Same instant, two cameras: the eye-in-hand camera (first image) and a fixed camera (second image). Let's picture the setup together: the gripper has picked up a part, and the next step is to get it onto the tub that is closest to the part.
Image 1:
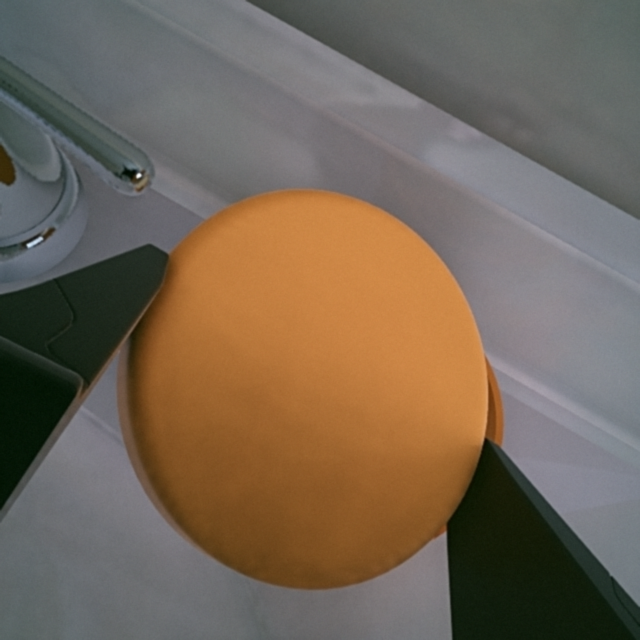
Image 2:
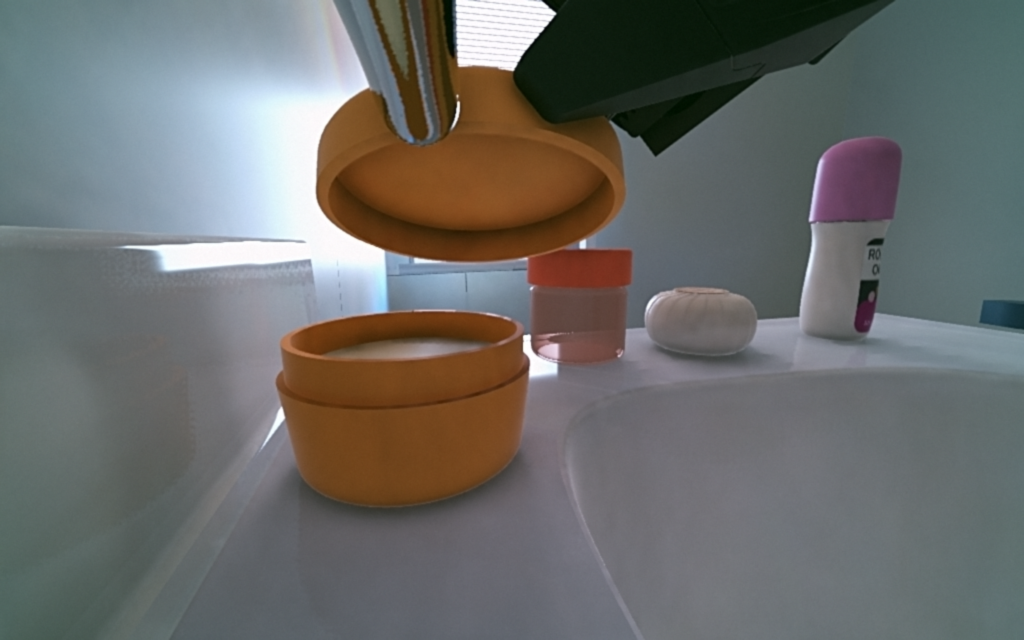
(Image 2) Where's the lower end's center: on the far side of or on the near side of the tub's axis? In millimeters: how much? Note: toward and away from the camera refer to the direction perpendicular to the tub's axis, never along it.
15.0 mm to the near side

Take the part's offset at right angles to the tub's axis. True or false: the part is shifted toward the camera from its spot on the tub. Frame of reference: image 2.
True

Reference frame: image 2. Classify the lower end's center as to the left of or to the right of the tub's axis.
Right

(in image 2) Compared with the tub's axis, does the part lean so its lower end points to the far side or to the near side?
Near side

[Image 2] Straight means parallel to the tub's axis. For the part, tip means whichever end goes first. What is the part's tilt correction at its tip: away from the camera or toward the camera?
The tip needs 21° away from the camera.
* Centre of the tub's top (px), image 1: [377, 400]
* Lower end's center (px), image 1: [307, 383]
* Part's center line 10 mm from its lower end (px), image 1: [330, 379]
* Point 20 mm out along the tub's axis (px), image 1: [400, 374]
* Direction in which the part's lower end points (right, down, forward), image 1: [-0.45, 0.16, 0.88]
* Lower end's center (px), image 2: [476, 218]
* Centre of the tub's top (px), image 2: [410, 328]
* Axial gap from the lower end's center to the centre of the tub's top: 30.7 mm
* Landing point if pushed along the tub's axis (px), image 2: [478, 337]
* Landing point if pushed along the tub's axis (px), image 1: [285, 424]
